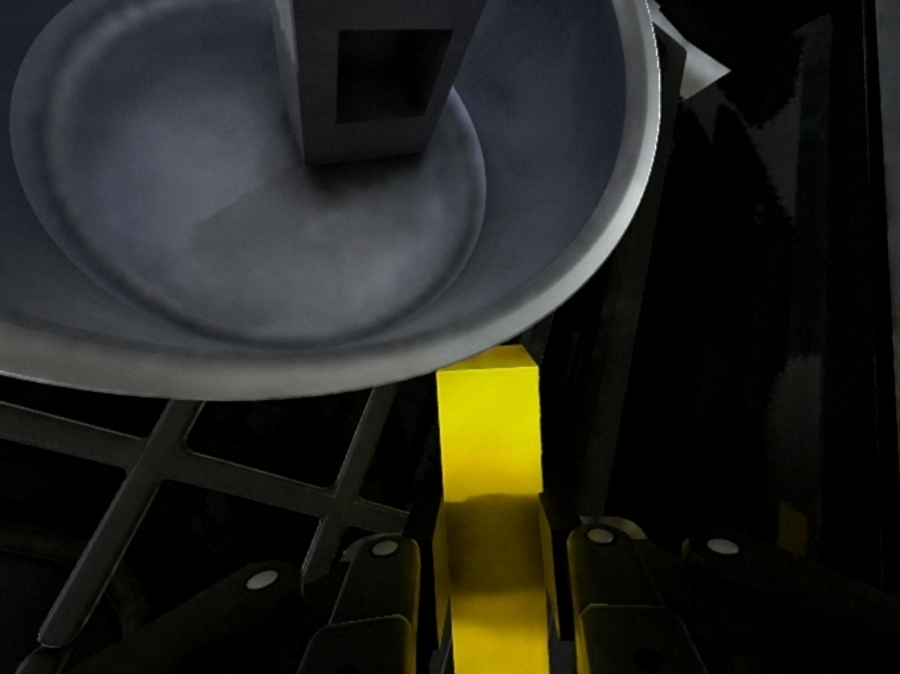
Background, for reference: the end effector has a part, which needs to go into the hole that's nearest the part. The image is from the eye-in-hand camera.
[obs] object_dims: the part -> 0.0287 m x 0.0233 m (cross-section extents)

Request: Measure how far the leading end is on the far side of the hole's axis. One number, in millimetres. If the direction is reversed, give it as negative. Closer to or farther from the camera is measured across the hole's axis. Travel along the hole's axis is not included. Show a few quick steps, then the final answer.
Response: Leading end at (485, 356), hole at (389, 81)
Gap along the axis ≈ 77.7 mm
Pushed straight in, it lands at (391, 88)
Its miss has a component of 7.3 px further from the camera
Scale that way ≈ 2.49 px/mm
Offset = 7.3 / 2.49 = 2.9 mm
So: 2.9
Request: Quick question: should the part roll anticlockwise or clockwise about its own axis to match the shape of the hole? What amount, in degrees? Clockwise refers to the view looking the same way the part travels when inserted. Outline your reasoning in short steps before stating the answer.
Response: Across its leading end, its midline runs from (440, 358) to (529, 353)
Matched to the hole, that would run from (442, 361) to (523, 350)
So it's rolled about 22° anticlockwise
So: Clockwise, 22°
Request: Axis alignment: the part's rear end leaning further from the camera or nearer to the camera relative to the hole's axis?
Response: Further
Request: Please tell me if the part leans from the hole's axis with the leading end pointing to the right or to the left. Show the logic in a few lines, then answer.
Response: Leading end at (485, 356)
50 mm back along its center line: (493, 534)
If it were straight, that would be at (550, 541)
The difference has a component of 52.7 px to the left
At about 3.78 px/mm, that's 52.7 / 3.78 = 13.9 mm
Its rear end leans asin(13.9 / 50) = 16° that way, so its leading end points to the right
So: Right
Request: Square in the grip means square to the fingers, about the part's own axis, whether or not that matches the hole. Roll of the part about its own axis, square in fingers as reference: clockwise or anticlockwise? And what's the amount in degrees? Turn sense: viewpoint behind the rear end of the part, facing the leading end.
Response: Clockwise, 2°
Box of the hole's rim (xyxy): [335, 29, 453, 124]
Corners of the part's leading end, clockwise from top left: (444, 348), (522, 344), (538, 365), (436, 371)
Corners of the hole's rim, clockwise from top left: (338, 29), (453, 29), (424, 115), (335, 124)
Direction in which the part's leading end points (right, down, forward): [-0.05, -0.99, -0.10]
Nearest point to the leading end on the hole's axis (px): (485, 356)
